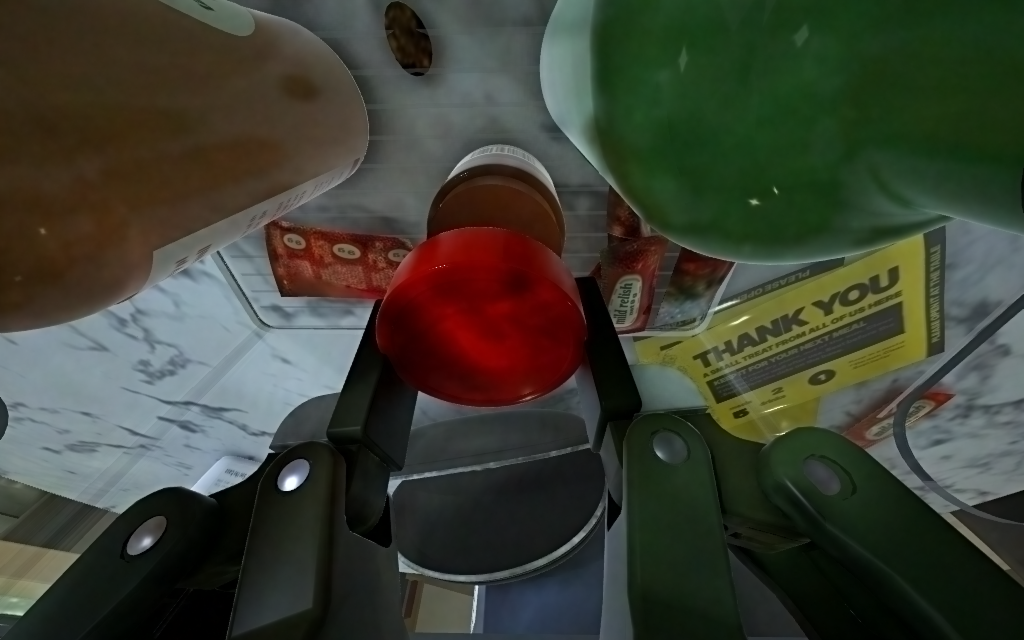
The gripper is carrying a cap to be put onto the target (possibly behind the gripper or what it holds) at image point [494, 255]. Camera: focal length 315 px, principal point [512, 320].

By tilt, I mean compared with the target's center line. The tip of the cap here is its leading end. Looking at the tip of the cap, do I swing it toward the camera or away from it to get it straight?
Away

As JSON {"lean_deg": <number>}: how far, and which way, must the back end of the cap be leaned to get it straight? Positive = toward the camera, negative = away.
{"lean_deg": 5}

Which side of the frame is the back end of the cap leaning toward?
Right

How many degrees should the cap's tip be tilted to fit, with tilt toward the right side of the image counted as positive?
2°

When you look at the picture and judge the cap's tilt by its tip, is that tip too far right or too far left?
The tip is too far left.

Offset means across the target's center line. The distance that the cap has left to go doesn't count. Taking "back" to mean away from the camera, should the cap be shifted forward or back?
forward
